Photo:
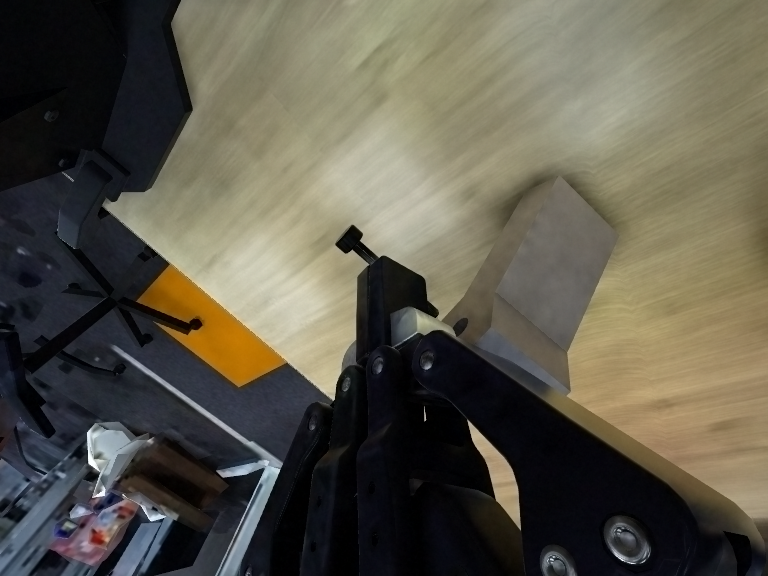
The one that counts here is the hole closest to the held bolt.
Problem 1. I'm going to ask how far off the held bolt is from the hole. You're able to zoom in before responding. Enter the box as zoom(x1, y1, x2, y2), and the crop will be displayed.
zoom(380, 260, 480, 360)
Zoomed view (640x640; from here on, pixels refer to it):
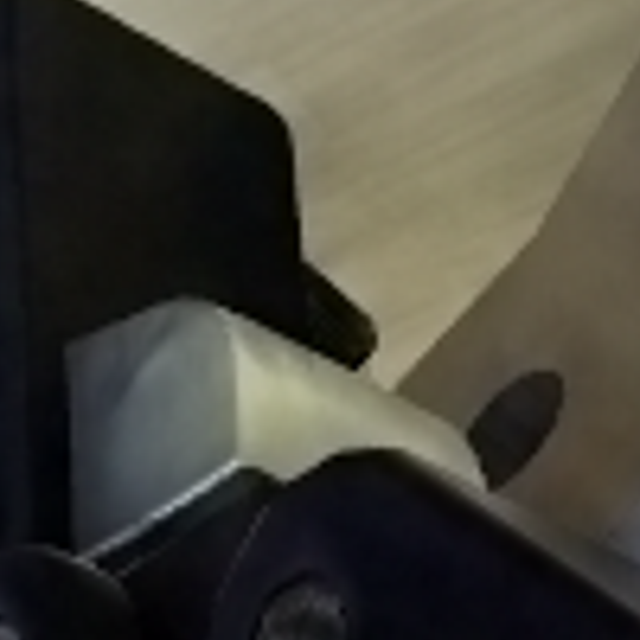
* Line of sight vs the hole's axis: 64°
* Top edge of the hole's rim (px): (556, 370)

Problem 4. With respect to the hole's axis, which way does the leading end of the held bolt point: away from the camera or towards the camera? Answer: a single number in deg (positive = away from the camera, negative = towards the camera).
+2

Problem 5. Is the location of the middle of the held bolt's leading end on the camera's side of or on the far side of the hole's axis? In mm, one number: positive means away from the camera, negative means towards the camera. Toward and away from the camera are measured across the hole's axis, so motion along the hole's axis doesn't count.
+5

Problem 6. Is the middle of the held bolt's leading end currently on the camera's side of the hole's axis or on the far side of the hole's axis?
Far side
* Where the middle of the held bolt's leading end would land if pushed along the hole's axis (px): (460, 433)
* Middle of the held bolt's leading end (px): (359, 353)
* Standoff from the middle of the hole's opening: 8 mm
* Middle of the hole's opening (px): (507, 432)
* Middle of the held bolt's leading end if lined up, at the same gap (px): (402, 349)
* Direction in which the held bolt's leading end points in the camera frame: [0.73, 0.63, 0.26]
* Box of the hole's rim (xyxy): [452, 368, 564, 497]
